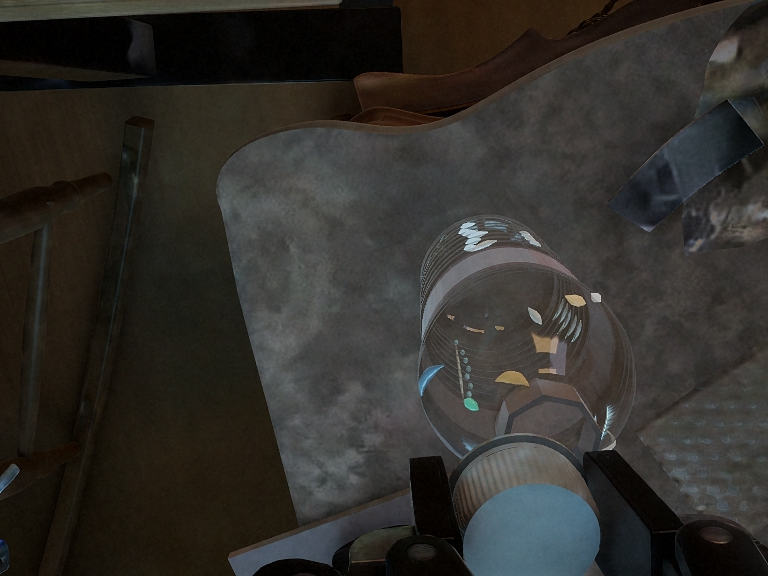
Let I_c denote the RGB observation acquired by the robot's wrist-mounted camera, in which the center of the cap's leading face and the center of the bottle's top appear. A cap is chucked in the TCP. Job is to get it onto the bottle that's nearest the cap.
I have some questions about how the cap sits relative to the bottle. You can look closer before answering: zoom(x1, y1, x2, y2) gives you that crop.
zoom(350, 226, 700, 576)
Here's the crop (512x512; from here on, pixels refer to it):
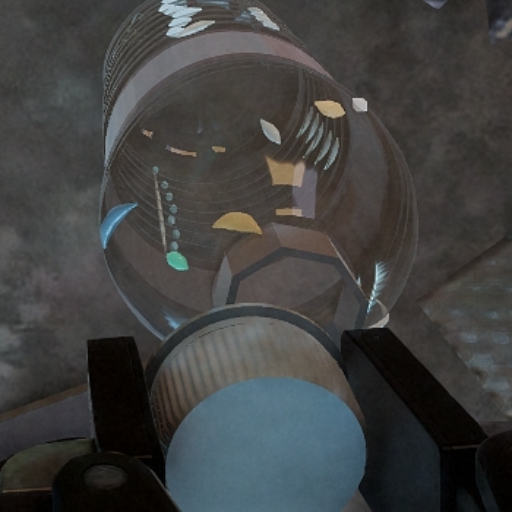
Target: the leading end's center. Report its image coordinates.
x=242, y=394
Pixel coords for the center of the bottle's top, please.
x=294, y=316
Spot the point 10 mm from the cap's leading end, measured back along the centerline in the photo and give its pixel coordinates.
x=257, y=437
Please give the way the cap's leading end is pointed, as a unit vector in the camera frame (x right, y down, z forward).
[-0.03, -0.33, 0.94]
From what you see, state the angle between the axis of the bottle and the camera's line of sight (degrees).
25.7
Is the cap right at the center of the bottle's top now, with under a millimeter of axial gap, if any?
No
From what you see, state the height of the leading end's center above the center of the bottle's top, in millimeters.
22.1
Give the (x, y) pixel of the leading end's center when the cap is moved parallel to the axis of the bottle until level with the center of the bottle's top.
x=226, y=329
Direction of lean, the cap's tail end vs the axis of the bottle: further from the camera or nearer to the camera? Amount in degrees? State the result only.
7.7° further
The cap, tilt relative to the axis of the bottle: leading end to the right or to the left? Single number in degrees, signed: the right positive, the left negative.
-2.4
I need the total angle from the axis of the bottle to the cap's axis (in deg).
8.0
